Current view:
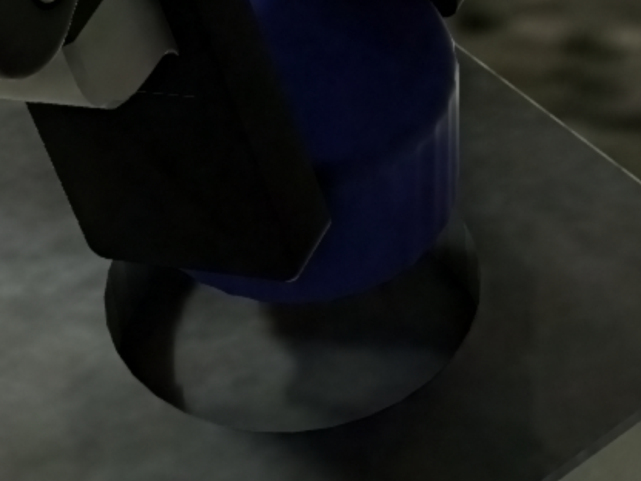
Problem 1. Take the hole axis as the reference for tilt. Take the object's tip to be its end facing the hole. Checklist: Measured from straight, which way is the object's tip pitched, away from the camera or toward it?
The tip is pitched 3° away from the camera.
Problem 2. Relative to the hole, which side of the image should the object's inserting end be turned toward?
Right
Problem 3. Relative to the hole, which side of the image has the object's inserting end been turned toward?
Left
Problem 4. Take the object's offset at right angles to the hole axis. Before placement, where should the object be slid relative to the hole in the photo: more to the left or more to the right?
It should be slid more to the left.
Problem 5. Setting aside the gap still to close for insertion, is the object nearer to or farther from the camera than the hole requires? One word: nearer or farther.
farther
